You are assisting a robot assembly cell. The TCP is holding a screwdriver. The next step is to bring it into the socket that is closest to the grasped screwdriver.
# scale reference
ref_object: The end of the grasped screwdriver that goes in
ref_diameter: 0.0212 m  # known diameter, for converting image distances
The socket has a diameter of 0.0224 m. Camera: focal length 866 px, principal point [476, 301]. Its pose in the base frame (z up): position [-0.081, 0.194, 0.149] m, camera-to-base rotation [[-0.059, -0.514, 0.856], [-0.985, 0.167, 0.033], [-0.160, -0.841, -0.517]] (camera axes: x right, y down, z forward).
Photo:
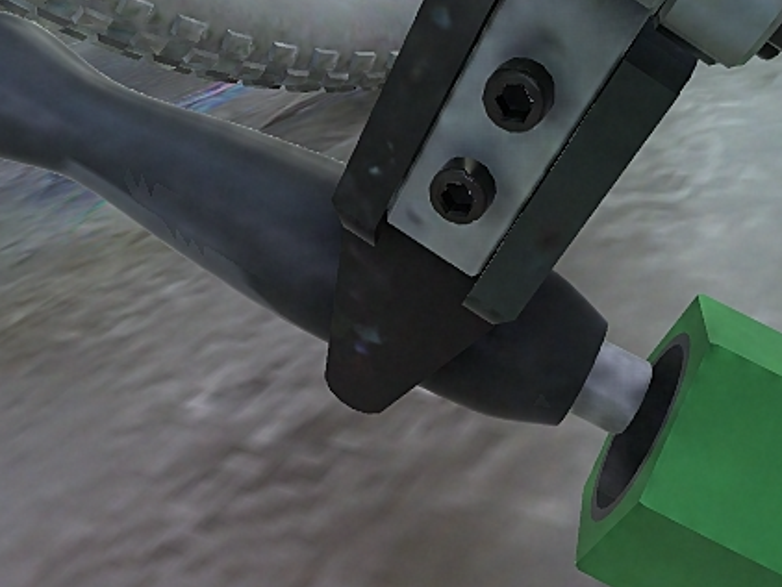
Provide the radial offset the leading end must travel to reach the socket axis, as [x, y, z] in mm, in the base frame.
[-3.7, 1.5, -0.1]

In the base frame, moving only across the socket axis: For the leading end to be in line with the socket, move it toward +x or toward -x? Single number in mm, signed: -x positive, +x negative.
3.7

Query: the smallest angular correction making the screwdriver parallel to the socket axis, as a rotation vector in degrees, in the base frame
[0, 0, 0]

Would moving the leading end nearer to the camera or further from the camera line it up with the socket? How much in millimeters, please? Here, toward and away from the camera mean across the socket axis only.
Nearer, 3.0 mm

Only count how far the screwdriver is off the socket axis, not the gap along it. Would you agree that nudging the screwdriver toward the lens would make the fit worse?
No

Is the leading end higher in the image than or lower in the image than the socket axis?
Higher

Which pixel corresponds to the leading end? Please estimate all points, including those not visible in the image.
[634, 400]

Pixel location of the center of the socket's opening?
[638, 425]

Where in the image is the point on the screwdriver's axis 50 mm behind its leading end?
[286, 226]

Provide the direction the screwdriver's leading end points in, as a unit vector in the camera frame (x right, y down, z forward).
[0.90, 0.44, -0.03]

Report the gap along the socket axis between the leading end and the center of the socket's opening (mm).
1.2 mm

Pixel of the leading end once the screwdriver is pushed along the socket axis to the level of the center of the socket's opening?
[643, 404]
